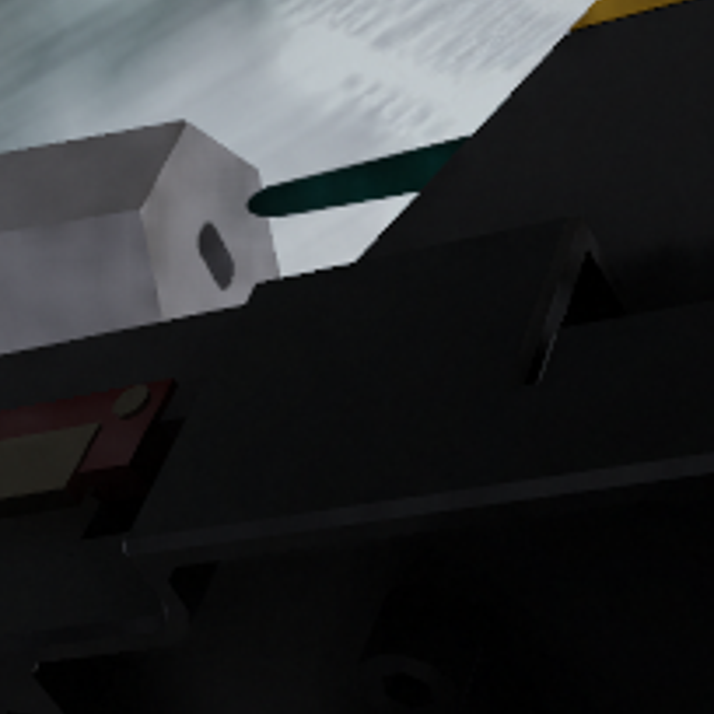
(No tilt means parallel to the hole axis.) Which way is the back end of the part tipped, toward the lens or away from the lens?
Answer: Toward the lens

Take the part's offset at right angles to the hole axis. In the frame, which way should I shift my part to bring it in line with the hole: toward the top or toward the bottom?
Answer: bottom

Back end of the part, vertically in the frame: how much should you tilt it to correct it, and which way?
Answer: 2.5°, down

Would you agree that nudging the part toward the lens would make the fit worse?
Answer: No

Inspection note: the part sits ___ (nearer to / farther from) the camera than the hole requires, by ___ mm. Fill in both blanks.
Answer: Farther from, 6.9 mm
